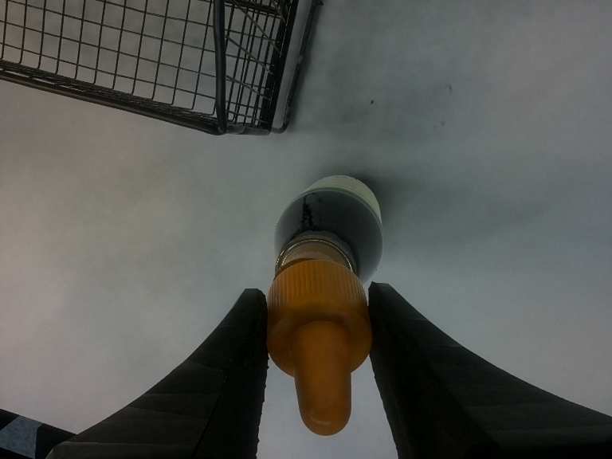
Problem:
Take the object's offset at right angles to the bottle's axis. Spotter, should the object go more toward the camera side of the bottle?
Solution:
No
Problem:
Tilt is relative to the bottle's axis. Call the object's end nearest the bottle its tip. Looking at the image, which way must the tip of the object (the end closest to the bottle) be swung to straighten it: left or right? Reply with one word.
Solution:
right
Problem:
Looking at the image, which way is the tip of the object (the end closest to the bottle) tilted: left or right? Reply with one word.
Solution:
left
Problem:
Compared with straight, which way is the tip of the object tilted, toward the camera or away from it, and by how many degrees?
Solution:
Toward the camera, 9°
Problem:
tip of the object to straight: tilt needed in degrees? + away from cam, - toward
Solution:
+9°
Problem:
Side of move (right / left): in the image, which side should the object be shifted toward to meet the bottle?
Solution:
Left
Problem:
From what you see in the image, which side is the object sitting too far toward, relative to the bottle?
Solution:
The right
